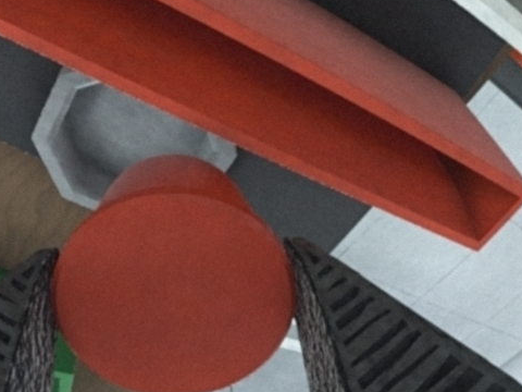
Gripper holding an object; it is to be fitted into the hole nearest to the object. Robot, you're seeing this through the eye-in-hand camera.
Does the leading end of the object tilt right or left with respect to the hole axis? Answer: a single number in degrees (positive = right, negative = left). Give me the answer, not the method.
1
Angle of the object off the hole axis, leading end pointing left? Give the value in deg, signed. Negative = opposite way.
-1
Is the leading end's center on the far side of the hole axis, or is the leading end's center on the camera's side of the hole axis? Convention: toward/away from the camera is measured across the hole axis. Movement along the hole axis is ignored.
camera's side
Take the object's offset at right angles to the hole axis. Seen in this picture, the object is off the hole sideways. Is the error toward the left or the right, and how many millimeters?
Toward the right, 11 mm
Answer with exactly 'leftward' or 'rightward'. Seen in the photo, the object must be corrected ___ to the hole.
leftward
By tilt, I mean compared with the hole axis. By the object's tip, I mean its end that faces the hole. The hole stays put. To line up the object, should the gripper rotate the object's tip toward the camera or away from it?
Rotate the tip 18° toward the camera.
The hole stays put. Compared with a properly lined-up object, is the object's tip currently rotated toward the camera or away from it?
The tip is rotated 18° away from the camera.
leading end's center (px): (173, 224)
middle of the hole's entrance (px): (132, 147)
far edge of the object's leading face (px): (167, 288)
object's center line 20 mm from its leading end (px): (173, 269)
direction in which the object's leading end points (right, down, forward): [-0.07, -0.21, 0.98]
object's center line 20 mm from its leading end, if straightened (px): (173, 295)
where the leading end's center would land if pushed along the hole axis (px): (175, 130)
